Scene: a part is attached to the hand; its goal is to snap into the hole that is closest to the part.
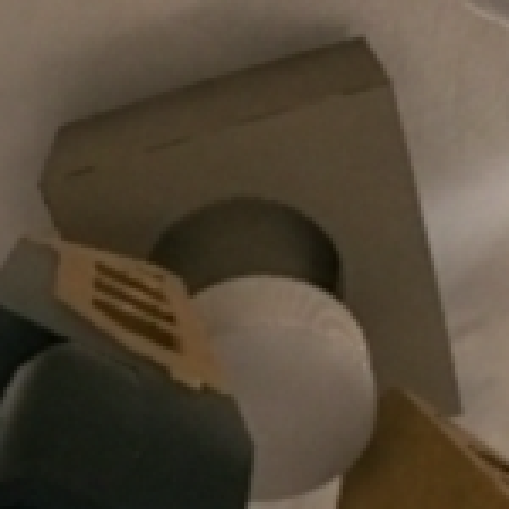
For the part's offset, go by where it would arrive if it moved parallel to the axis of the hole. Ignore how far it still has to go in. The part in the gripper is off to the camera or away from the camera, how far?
Away from the camera, 4 mm.

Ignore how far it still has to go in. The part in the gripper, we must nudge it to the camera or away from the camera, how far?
To the camera, 4 mm.

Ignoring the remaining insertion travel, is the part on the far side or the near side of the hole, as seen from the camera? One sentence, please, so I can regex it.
It is on the far side.

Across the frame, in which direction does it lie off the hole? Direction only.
right

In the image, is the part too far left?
No
